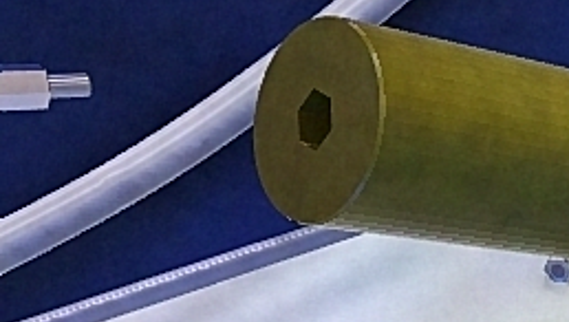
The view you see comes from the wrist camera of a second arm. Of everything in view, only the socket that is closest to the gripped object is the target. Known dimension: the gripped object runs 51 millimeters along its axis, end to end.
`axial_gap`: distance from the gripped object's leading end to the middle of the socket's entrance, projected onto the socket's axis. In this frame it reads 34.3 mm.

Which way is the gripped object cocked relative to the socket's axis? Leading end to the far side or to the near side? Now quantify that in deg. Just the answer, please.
Near side, 12°

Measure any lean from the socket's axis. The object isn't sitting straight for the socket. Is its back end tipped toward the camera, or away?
Away

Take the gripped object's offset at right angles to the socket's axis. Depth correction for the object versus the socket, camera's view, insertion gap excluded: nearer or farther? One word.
farther

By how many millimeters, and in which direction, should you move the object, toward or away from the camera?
4.6 mm away from the camera

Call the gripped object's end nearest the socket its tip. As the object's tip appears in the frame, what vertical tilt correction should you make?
Tip tilted down

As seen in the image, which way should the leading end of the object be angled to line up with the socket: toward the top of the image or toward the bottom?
bottom

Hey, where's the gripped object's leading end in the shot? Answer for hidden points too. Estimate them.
[88, 84]

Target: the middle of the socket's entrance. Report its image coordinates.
[314, 119]

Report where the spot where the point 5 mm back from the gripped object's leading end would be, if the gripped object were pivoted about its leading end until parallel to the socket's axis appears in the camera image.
[47, 77]

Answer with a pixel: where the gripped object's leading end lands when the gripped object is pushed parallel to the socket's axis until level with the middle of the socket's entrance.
[333, 127]

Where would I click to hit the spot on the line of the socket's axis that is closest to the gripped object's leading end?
[69, 76]
